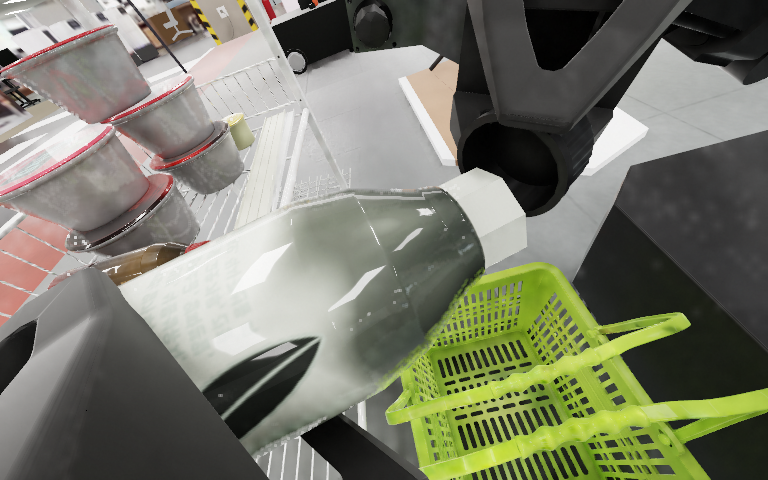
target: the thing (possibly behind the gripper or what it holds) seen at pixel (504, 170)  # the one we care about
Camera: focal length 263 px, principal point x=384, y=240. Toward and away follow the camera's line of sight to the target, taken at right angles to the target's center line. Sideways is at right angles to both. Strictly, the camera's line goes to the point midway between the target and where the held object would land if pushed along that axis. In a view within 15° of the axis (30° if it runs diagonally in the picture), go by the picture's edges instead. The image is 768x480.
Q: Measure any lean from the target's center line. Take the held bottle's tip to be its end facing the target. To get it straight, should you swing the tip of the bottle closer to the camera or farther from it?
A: farther
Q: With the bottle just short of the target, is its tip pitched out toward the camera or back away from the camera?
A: Out toward the camera
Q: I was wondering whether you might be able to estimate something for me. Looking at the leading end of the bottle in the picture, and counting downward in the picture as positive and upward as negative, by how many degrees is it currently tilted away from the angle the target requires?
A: +17°
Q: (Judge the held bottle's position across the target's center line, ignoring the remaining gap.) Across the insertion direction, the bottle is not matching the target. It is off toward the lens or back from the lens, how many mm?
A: Back from the lens, 5.1 mm.
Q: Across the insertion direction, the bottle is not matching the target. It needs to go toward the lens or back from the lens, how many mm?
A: Toward the lens, 5.1 mm.
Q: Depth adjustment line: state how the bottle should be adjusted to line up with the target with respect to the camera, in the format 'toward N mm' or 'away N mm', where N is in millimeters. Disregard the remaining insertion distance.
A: toward 5.1 mm
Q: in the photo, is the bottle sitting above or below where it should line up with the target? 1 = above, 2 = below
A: 2
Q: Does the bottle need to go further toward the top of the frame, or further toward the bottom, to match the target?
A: Further toward the top
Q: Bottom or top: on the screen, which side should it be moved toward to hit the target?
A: top
